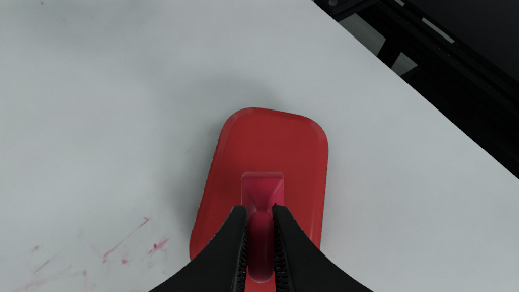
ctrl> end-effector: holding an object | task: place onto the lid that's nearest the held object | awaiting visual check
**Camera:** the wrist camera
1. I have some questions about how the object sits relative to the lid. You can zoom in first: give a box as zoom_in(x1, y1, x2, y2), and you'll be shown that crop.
zoom_in(80, 2, 370, 292)
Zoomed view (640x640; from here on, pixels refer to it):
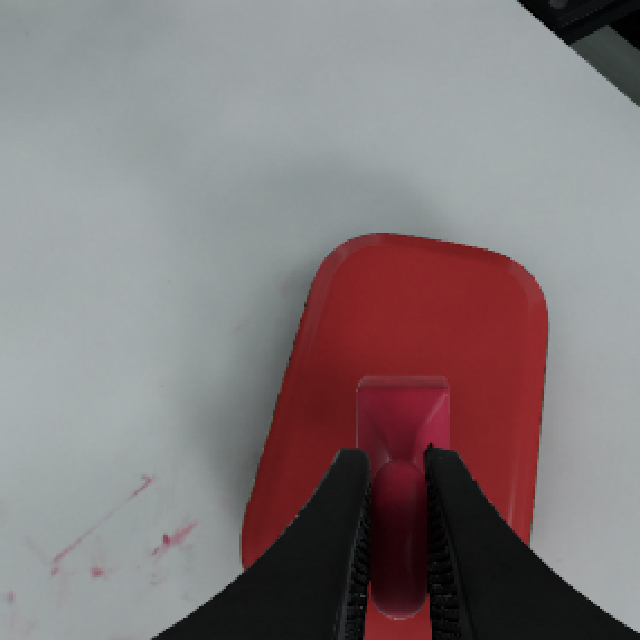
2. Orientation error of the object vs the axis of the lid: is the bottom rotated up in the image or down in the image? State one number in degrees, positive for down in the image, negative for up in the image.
-32
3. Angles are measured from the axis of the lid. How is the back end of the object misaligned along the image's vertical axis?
Tilted down
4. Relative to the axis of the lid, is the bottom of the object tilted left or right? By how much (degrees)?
2 deg right
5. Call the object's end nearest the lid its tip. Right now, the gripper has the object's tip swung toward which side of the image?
Right
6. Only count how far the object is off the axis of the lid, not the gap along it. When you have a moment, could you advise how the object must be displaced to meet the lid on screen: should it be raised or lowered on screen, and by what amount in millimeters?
Raised, 21 mm
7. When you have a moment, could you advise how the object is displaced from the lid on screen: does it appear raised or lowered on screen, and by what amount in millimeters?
Lowered, 21 mm
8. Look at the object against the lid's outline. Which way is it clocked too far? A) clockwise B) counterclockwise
B
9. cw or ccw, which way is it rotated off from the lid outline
ccw
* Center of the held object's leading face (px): (403,454)
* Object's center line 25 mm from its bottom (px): (401,491)
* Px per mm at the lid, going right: 3.2
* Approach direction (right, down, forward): [-0.01, 0.44, 0.90]
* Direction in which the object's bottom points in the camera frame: [0.03, -0.10, 0.99]
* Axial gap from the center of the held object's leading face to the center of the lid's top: 28 mm
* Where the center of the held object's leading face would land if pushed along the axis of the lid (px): (401,477)
